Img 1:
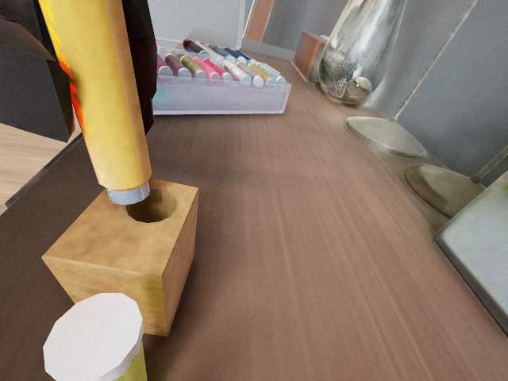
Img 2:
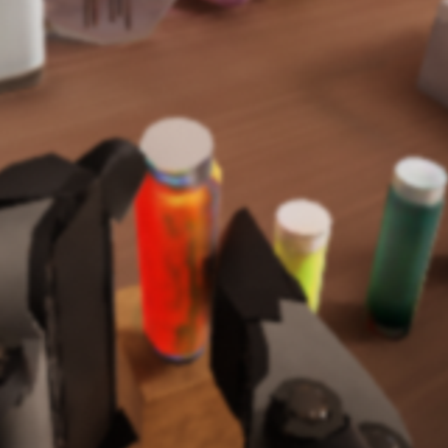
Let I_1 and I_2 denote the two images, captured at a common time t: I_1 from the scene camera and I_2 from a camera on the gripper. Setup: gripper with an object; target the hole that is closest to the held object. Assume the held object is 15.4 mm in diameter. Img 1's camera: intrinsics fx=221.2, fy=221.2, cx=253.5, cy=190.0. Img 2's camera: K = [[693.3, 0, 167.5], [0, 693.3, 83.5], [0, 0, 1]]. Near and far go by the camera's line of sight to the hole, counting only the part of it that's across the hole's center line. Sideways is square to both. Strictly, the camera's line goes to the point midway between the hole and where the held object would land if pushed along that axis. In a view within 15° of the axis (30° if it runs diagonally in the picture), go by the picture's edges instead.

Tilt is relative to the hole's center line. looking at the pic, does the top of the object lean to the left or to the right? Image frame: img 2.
left
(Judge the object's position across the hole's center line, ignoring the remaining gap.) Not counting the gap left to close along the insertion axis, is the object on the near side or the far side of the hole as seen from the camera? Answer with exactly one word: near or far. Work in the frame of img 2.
near
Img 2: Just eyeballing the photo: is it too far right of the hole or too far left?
It's too far right.
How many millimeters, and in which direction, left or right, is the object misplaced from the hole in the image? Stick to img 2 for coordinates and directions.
2.6 mm, right
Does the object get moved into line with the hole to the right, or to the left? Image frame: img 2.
left
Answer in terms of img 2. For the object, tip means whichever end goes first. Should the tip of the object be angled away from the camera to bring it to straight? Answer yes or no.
no
